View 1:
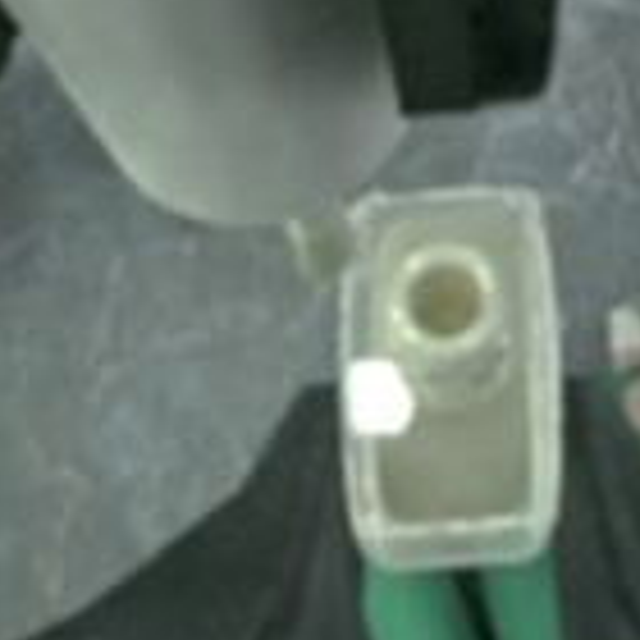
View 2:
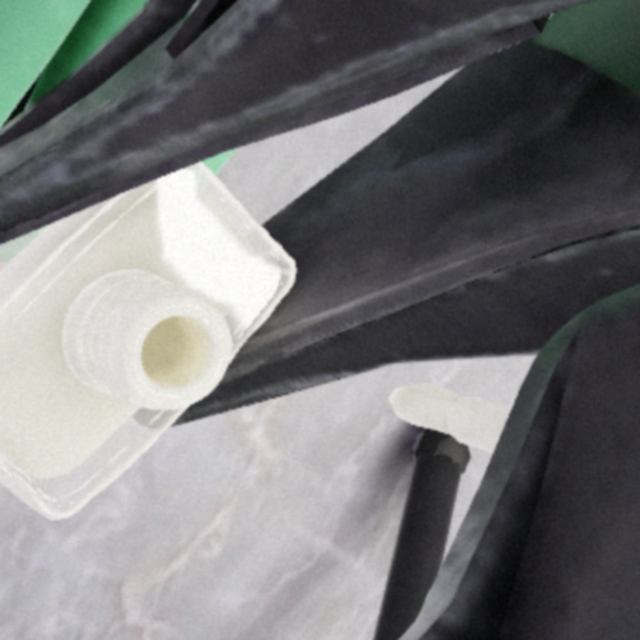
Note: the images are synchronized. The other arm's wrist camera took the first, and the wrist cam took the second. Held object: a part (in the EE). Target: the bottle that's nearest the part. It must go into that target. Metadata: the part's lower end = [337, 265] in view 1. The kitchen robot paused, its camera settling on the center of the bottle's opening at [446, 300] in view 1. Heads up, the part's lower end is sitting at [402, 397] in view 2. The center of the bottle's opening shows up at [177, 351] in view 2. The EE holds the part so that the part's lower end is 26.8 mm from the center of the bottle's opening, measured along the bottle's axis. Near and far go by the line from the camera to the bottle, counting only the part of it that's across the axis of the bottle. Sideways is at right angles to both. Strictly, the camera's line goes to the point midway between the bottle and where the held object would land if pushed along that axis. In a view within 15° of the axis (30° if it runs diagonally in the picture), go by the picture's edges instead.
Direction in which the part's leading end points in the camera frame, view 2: [-0.53, -0.02, 0.85]
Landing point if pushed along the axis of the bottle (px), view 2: [266, 355]
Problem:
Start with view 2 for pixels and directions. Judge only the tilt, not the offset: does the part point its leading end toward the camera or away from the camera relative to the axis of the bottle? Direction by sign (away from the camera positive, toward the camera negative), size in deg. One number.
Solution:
-1
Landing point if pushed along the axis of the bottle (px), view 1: [371, 368]
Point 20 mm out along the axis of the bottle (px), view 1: [438, 217]
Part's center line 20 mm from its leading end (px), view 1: [285, 140]
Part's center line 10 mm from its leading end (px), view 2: [464, 418]
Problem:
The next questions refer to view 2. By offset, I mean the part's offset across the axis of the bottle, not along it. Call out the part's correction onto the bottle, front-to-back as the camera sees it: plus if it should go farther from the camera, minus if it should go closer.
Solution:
-8.7 mm
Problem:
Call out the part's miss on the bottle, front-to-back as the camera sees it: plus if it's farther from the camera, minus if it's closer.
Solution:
+8.7 mm
